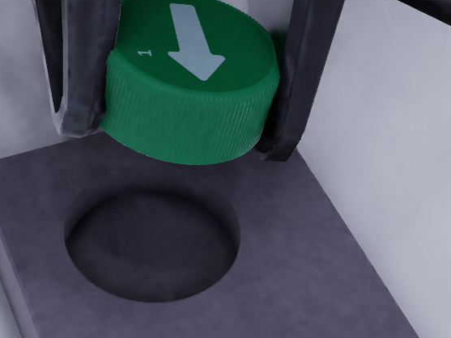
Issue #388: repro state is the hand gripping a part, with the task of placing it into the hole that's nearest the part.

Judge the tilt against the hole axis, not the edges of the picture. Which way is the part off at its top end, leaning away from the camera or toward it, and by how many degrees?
Away from the camera, 8.0°
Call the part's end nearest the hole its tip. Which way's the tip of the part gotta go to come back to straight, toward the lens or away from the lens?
Away
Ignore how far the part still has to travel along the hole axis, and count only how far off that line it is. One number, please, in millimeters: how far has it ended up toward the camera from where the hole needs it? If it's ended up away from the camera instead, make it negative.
-2.7 mm
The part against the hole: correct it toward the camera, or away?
toward the camera
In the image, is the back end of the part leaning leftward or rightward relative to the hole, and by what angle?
Rightward, 9.9°
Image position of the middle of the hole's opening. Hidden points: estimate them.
[152, 230]
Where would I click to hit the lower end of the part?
[173, 103]
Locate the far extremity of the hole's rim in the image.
[156, 164]
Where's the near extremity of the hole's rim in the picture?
[147, 302]
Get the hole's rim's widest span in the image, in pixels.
177
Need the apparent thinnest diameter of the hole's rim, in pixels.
137
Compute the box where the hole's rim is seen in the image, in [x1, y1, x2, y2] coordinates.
[64, 164, 240, 302]
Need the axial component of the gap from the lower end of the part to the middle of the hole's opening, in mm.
29.3
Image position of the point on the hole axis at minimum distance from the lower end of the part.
[157, 115]
